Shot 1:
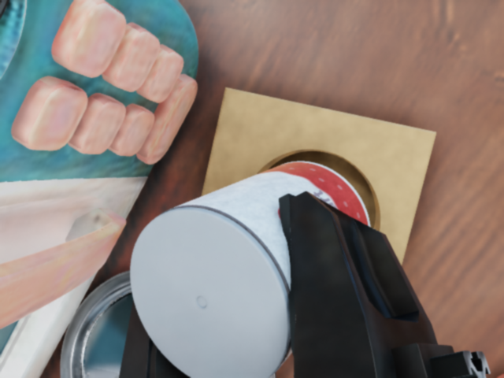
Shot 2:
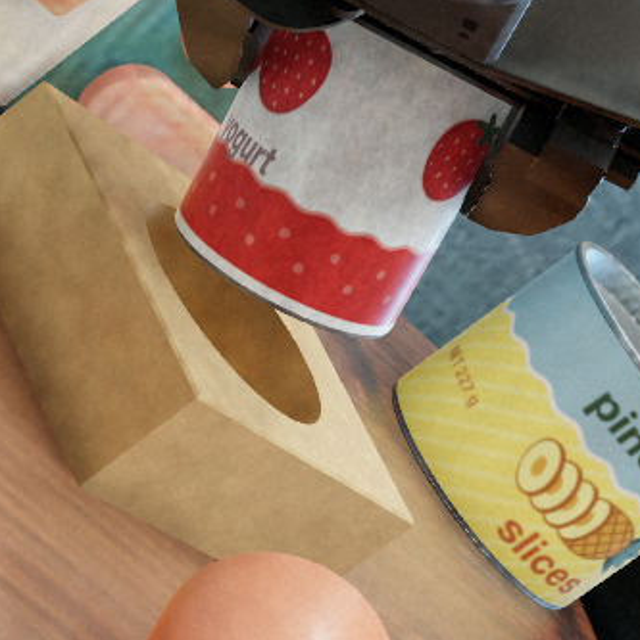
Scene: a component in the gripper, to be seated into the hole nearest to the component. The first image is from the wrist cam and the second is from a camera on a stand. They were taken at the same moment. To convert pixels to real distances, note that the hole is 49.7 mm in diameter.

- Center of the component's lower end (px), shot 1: (306, 225)
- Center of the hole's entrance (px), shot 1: (308, 218)
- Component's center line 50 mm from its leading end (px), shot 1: (224, 285)
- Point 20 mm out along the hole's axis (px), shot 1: (305, 225)
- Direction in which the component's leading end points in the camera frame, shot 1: [0.50, -0.23, 0.83]
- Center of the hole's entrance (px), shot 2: (234, 312)
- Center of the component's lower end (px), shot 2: (280, 275)
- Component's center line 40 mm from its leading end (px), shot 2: (384, 84)
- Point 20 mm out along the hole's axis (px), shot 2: (320, 248)
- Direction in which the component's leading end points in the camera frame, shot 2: [-0.45, 0.85, 0.29]
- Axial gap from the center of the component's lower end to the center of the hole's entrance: 11.4 mm
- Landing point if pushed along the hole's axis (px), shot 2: (232, 311)
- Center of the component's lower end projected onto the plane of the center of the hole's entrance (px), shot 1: (308, 221)
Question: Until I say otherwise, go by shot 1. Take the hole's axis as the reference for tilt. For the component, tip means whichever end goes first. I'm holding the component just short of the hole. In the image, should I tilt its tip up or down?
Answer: Down
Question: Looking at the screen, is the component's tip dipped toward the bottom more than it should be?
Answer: No
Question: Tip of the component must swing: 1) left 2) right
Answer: 1
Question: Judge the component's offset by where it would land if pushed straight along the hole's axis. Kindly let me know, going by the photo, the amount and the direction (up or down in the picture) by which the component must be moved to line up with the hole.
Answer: Up, 1.0 mm
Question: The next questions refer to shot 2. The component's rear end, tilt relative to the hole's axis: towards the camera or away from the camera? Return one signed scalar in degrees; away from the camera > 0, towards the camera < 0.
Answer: -3
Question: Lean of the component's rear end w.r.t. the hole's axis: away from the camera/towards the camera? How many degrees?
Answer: Towards, 3°
